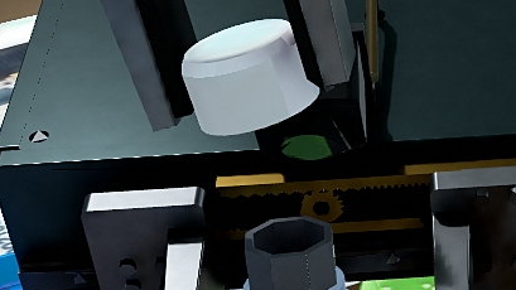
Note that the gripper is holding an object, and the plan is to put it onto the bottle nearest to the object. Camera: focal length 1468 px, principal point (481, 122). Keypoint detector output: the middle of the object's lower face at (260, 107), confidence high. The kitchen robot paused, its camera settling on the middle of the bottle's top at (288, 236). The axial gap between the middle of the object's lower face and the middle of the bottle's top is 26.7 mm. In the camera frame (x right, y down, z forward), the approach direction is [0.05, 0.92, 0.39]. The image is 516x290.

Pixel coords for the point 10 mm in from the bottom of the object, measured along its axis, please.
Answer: (242, 56)

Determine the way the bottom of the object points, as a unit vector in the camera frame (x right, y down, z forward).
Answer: [0.26, 0.89, 0.37]

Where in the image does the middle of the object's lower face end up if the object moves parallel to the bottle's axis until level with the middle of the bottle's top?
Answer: (276, 241)

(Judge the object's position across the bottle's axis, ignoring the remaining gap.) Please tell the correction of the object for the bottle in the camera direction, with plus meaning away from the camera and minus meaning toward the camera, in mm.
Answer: +1.2 mm

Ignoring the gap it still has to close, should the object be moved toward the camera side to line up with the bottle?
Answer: No

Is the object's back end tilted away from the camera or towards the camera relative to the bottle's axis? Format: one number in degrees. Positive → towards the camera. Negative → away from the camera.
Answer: -3

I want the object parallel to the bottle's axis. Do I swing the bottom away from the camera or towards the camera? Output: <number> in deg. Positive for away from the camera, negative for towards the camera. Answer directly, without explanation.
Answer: 3

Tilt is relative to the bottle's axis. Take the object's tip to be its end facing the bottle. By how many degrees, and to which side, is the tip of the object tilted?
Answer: 11° to the right
